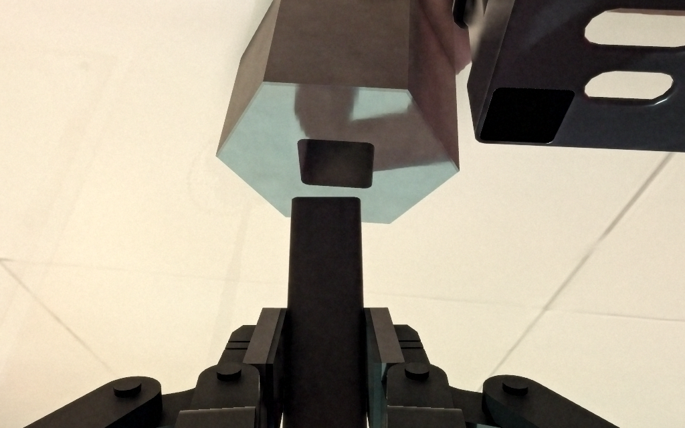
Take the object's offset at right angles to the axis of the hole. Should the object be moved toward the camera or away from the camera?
away from the camera
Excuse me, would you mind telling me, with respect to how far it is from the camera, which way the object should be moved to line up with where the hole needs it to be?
Farther from the camera
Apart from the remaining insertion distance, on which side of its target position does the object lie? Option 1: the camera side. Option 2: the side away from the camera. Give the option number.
1
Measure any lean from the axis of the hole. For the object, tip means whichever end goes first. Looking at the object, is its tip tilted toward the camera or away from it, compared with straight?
toward
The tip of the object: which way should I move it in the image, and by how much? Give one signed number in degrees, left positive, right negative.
-5.4°
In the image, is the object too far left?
Yes
